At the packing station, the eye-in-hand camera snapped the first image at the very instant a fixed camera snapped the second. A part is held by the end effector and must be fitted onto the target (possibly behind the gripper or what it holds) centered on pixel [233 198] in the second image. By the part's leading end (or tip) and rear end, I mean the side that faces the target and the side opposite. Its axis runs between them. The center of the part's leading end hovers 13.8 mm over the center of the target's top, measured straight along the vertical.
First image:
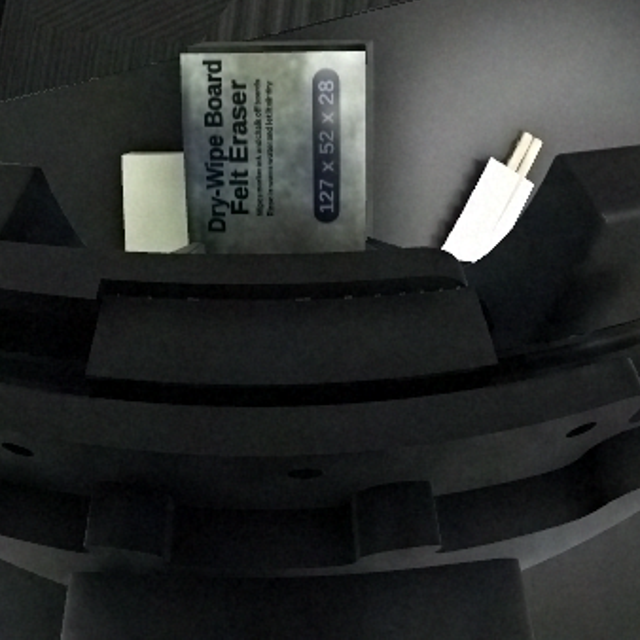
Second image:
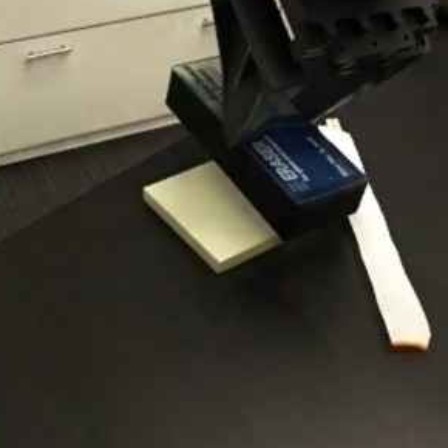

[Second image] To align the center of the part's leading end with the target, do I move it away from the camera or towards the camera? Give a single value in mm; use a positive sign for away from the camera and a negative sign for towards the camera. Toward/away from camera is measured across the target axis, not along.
-25.1
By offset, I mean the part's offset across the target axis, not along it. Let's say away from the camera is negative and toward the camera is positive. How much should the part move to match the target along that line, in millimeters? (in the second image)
+25.1 mm
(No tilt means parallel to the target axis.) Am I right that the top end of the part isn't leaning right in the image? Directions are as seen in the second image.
No
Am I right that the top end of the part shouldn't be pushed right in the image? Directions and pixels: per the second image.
Yes
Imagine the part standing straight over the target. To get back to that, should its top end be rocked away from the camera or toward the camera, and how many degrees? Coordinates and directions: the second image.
Away from the camera, 5 degrees.
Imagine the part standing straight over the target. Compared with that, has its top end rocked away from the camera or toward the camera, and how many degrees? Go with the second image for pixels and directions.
Toward the camera, 5 degrees.
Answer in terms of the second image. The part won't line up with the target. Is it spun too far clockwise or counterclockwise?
It's spun 2° too far clockwise.
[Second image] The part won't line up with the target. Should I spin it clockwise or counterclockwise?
Spin it 2° counterclockwise.
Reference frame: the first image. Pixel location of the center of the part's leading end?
[290, 236]
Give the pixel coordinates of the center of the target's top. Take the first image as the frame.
[226, 262]
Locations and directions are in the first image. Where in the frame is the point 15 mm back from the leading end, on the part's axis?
[289, 252]
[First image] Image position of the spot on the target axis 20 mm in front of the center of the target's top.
[213, 274]
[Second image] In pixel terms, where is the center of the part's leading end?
[255, 155]
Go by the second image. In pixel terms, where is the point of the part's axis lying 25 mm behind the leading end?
[266, 122]
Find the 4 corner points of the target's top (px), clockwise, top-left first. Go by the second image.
[142, 187], [245, 146], [330, 210], [219, 263]
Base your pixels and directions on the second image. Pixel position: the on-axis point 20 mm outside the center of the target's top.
[235, 170]
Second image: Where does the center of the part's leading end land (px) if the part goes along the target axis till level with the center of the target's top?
[254, 174]
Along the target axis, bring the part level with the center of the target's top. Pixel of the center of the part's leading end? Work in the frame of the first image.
[294, 229]
